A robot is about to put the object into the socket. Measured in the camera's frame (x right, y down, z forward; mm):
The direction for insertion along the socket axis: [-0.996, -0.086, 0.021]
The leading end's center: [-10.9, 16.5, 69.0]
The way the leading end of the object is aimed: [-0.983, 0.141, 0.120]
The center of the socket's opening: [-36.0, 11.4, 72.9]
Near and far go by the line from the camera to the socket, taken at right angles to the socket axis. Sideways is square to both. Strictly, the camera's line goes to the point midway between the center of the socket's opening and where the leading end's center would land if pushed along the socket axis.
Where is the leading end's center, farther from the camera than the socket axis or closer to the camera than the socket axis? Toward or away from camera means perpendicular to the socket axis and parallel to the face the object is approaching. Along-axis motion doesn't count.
Closer
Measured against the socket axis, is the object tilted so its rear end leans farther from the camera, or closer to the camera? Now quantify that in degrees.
8.6° closer
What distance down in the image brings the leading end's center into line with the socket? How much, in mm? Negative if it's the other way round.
-4
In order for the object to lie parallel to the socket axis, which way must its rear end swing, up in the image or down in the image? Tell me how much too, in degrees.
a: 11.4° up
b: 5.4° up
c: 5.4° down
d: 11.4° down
d
